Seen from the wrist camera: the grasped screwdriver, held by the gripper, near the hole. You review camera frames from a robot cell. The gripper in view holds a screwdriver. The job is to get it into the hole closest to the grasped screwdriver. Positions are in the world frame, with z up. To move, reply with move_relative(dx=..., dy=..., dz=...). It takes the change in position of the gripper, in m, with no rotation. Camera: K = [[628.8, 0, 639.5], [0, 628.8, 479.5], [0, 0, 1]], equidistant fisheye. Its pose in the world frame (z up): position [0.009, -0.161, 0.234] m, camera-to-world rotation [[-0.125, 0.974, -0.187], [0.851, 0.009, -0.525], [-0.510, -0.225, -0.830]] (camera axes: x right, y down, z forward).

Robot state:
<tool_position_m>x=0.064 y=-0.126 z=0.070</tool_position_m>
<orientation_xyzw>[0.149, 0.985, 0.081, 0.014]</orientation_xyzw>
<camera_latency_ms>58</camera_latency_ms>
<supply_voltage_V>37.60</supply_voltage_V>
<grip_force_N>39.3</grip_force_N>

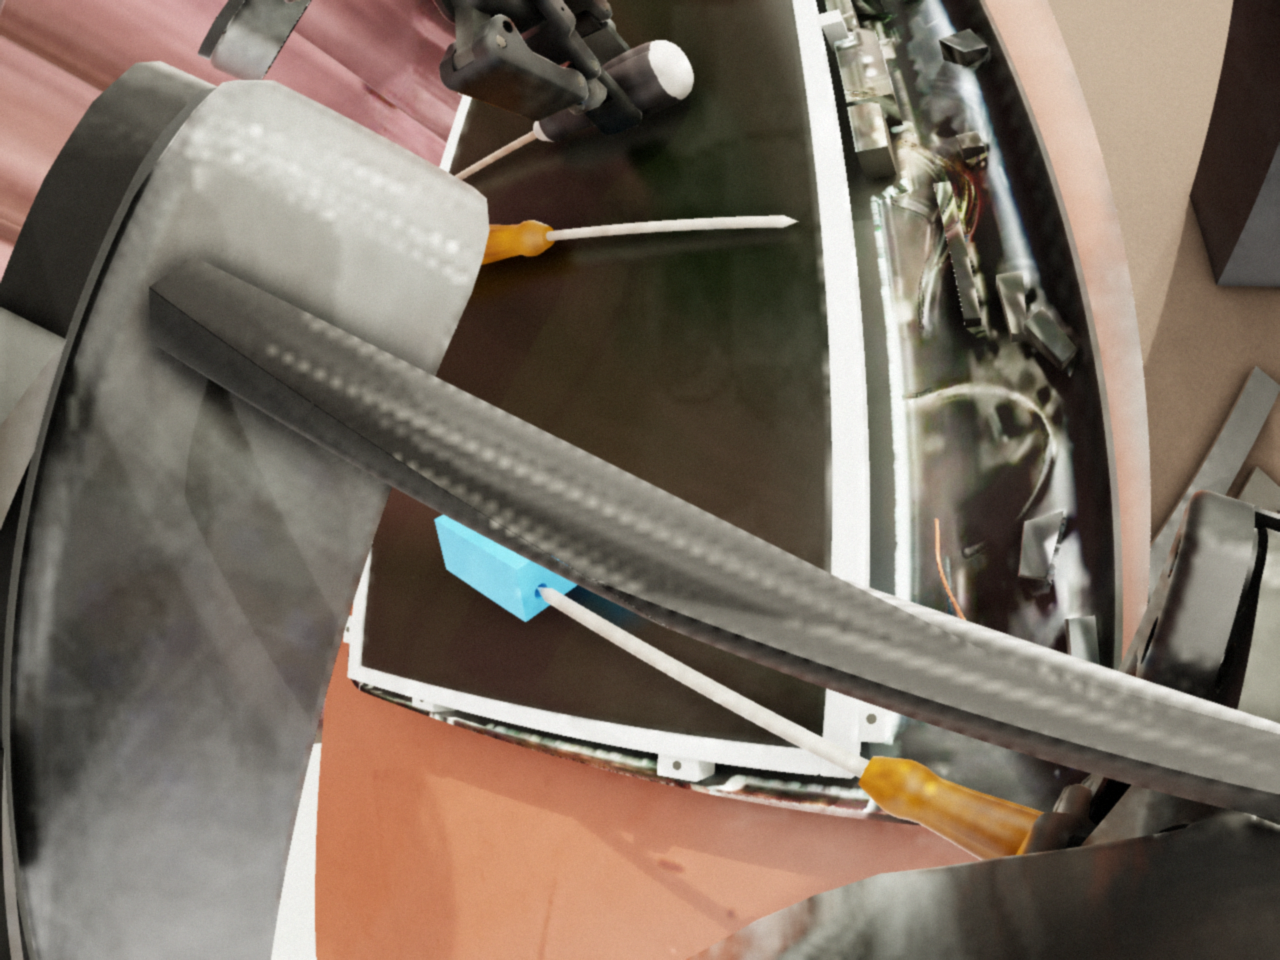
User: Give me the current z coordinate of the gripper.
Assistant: 0.070
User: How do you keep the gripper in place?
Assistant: move_relative(dx=0.000, dy=0.000, dz=0.000)
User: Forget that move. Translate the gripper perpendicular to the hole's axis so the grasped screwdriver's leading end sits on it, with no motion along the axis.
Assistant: move_relative(dx=0.001, dy=0.000, dz=-0.003)
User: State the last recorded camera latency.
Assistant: 58 ms
